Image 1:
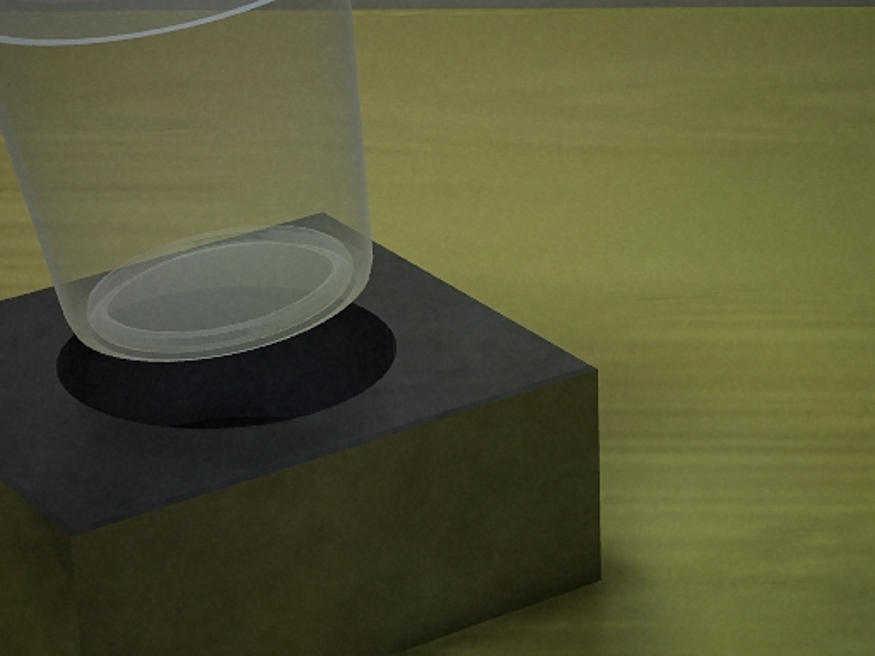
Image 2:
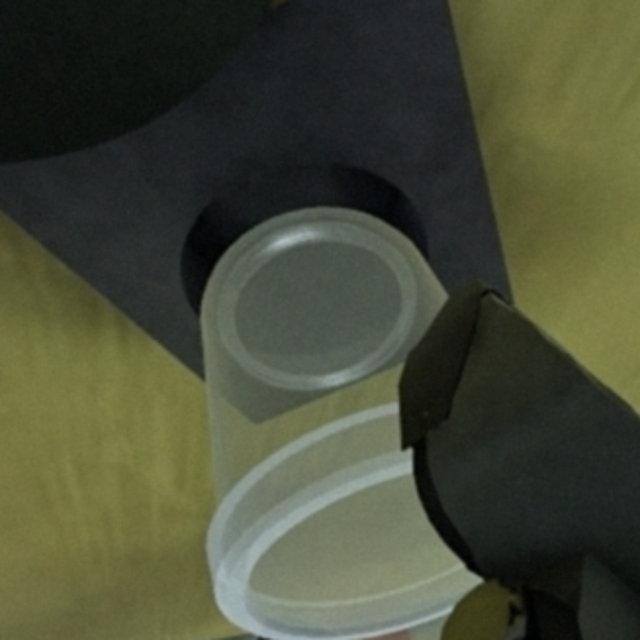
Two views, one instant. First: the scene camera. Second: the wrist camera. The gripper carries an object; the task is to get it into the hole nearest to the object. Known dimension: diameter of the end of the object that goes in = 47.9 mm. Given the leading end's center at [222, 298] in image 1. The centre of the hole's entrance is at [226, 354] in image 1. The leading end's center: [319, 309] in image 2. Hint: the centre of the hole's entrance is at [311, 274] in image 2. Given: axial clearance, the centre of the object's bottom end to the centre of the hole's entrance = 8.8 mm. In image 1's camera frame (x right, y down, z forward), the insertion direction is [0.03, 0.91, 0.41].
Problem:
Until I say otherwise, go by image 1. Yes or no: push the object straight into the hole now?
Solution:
No. Swing the object's tail end 7° to the right, pivoting on its leading end. Then push it straight in.
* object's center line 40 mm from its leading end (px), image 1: [166, 35]
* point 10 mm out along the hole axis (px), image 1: [222, 290]
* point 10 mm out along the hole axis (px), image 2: [322, 314]
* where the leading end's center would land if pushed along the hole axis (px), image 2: [309, 274]
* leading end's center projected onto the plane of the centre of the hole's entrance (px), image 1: [226, 355]
